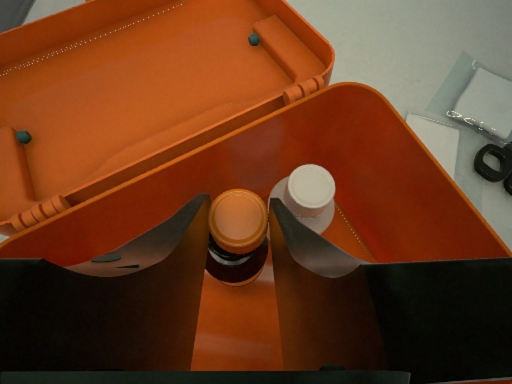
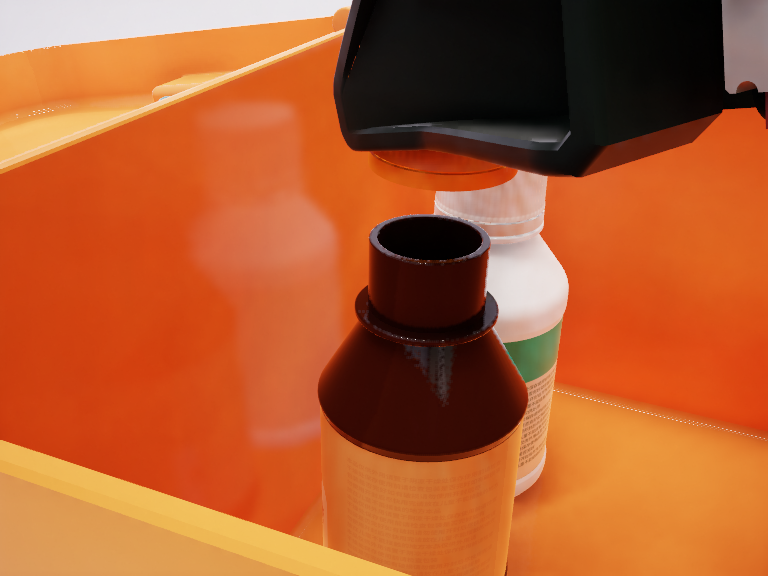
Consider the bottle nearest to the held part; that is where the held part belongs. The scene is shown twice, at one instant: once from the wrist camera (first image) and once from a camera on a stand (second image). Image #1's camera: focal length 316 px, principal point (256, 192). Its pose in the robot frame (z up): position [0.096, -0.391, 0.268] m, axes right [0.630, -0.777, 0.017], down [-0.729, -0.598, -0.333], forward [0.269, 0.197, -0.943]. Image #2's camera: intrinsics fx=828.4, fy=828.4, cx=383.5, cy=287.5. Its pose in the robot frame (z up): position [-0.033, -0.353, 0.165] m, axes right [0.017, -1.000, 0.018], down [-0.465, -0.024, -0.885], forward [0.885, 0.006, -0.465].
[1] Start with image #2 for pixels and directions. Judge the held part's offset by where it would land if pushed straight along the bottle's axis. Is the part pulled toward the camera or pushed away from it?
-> pushed
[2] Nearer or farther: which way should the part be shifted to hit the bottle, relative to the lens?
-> Nearer
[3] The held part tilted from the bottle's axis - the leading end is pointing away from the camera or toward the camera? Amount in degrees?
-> Away, 1°
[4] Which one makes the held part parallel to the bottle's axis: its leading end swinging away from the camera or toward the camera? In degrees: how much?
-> Toward, 1°
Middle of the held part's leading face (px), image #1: (239, 224)
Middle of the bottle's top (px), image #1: (230, 235)
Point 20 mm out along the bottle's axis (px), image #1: (228, 227)
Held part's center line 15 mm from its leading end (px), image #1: (238, 217)
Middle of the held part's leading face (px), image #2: (442, 164)
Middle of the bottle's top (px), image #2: (429, 237)
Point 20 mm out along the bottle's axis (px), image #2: (434, 138)
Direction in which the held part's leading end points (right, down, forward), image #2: [-0.03, 0.88, 0.48]
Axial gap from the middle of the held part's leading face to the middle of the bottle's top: 1.31 cm
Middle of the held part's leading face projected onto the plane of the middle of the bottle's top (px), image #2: (439, 226)
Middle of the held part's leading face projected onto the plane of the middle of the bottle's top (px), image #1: (240, 230)
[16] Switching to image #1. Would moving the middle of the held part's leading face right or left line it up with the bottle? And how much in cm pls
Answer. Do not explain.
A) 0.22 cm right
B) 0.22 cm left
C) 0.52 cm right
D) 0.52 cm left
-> D
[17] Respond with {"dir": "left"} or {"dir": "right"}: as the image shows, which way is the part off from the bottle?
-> {"dir": "right"}
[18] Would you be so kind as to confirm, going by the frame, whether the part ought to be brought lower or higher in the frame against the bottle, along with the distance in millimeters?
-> Lower, 3.0 mm
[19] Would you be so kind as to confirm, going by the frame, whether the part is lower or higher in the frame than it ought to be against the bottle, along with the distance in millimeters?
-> Higher, 3.0 mm
